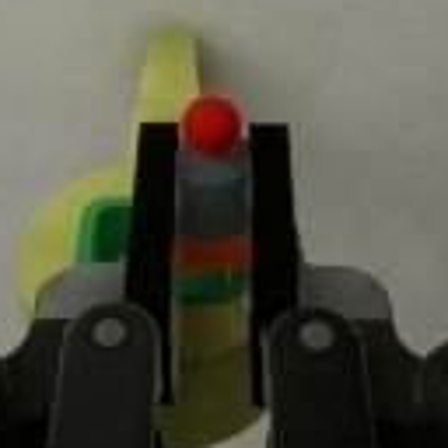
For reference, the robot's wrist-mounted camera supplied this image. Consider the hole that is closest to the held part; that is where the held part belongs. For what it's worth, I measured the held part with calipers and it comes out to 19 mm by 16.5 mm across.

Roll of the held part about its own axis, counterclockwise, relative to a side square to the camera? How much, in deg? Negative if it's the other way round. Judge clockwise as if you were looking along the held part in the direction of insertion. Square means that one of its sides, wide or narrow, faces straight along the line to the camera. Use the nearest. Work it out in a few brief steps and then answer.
Across its leading end, its midline runs from (159, 244) to (264, 236)
Square to the camera, that would run from (159, 241) to (264, 240)
So it's rolled about 5° counterclockwise
Answer: 5

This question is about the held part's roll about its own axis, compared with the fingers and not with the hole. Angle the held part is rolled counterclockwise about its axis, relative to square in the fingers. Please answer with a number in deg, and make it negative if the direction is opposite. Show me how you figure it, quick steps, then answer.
Across its leading end, its midline runs from (159, 244) to (264, 236)
Square in the fingers, that would run from (159, 240) to (264, 240)
So it's rolled about 6° counterclockwise
Answer: 6

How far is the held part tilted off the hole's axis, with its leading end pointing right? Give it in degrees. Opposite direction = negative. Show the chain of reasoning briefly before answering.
Leading end at (212, 240)
30 mm back along its center line: (210, 104)
If it were straight, that would be at (213, 97)
The difference has a component of 3.5 px left
At about 6.33 px/mm, that's 3.5 / 6.33 = 0.6 mm
Its tail end leans asin(0.6 / 30) = 1° that way, so its leading end points right
Answer: 1

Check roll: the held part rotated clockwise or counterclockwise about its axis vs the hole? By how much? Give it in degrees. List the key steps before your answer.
Across its leading end, its midline runs from (159, 244) to (264, 236)
Matched to the hole, that would run from (159, 241) to (264, 240)
So it's rolled about 5° counterclockwise
Answer: counterclockwise, 5°

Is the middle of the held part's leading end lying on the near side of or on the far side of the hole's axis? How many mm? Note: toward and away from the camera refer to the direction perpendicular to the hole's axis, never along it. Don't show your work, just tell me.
near side, 0.8 mm
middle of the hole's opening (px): (160, 247)
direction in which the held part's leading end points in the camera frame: [0.01, 0.86, 0.52]
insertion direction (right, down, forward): [0.00, 0.89, 0.46]
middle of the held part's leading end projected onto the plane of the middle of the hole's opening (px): (212, 250)
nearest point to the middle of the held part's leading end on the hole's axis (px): (160, 238)
